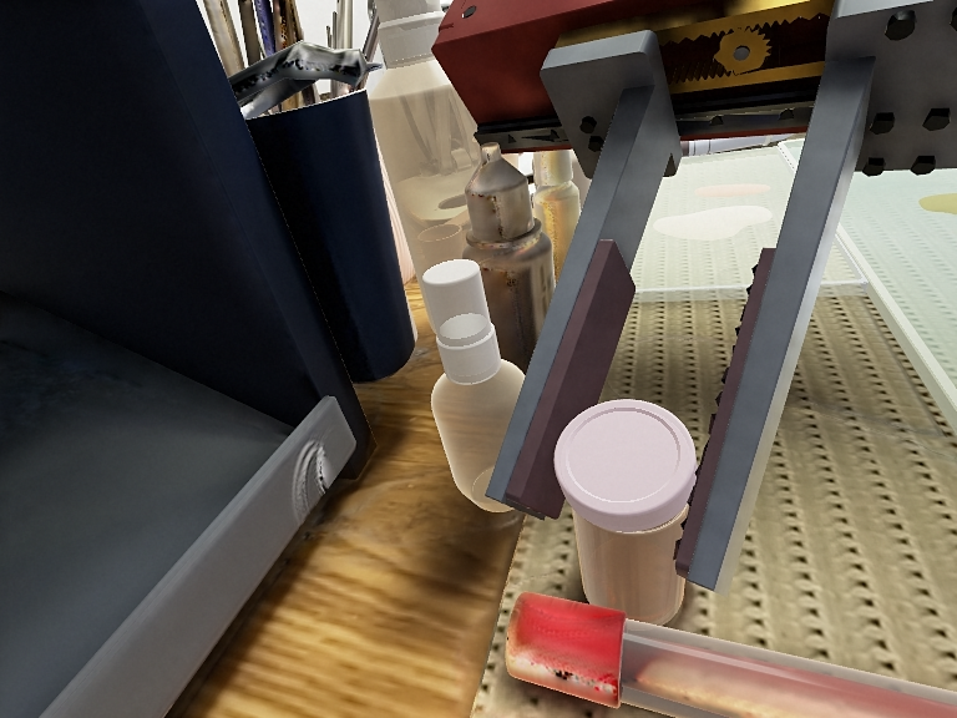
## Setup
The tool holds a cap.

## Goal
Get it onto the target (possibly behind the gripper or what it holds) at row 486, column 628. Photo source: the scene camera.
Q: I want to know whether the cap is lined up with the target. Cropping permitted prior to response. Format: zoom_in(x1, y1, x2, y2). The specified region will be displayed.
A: zoom_in(480, 350, 740, 610)
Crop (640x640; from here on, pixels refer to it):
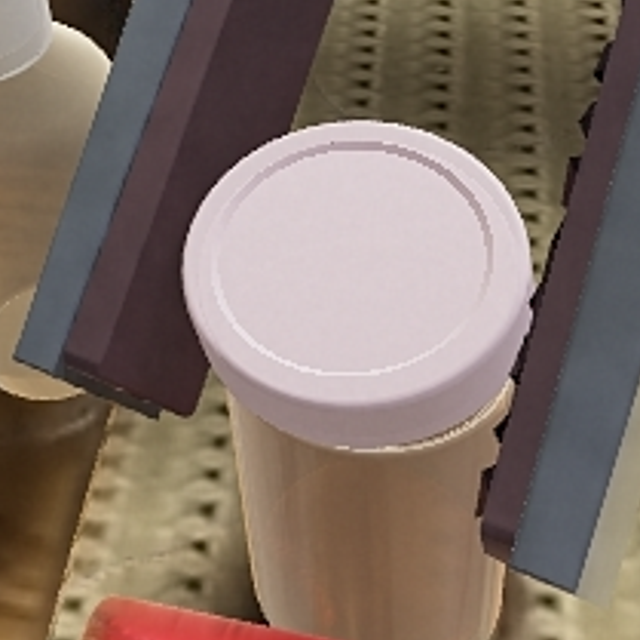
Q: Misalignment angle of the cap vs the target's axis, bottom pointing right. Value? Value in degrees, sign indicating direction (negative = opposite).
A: +6
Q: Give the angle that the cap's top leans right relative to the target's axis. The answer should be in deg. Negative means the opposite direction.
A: -6
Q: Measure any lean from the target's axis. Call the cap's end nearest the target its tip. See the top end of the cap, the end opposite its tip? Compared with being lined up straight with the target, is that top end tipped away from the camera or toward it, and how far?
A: Toward the camera, 13 degrees.
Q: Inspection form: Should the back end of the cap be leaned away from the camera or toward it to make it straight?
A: The back end should be leaned 13° away from the camera.
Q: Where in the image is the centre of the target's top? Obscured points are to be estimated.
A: (365, 336)
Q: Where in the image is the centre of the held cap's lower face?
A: (358, 293)
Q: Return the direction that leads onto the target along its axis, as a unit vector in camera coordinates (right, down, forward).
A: [0.19, 0.82, 0.54]
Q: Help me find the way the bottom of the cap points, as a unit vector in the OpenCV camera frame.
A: [0.33, 0.67, 0.67]
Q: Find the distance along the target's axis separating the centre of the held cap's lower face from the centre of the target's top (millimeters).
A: 4.4 mm
